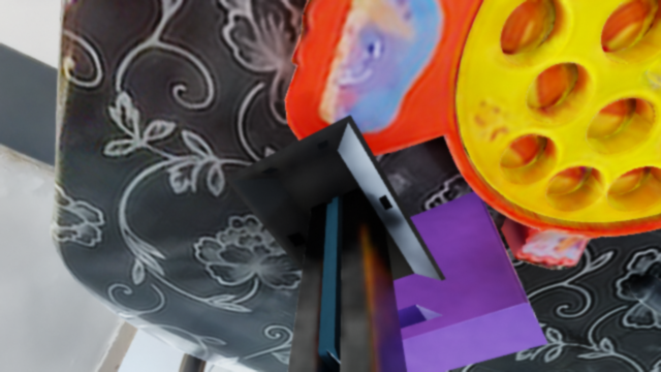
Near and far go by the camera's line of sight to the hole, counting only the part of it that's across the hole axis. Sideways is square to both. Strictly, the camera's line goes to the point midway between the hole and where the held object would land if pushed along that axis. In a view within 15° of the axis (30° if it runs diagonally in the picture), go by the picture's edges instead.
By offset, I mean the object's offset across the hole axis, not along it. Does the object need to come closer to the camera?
No.

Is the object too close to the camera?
Yes.

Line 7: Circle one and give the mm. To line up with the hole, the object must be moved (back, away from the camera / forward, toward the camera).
Back, away from the camera, 10.7 mm

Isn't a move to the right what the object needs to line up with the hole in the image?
No

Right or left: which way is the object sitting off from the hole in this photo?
right

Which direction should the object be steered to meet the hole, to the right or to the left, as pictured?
It should be steered to the left.
